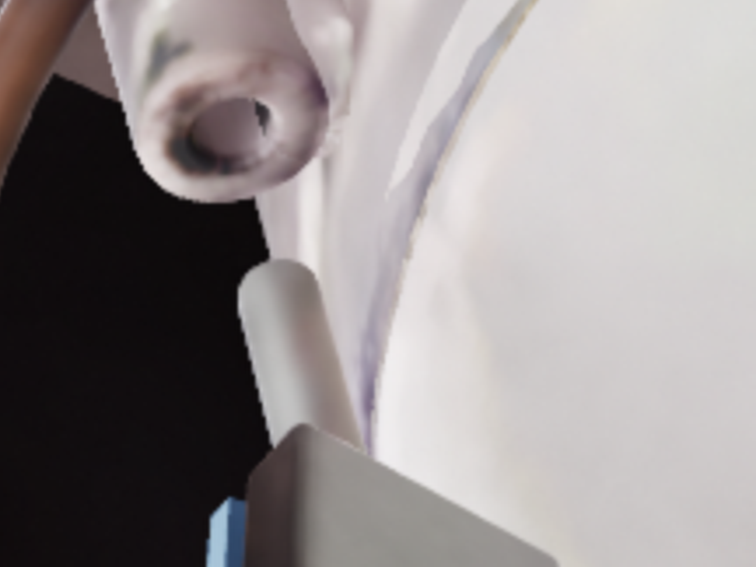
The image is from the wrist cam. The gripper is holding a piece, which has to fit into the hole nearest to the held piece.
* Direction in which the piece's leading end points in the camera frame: [-0.14, -0.71, 0.69]
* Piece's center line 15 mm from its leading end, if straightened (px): [322, 442]
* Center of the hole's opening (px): [235, 133]
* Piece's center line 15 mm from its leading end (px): [313, 424]
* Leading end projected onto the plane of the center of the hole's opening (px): [232, 135]
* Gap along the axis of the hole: 16.0 mm
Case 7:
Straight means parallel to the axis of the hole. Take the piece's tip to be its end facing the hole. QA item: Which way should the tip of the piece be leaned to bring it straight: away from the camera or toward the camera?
The tip should be leaned 7° toward the camera.
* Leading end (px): [276, 286]
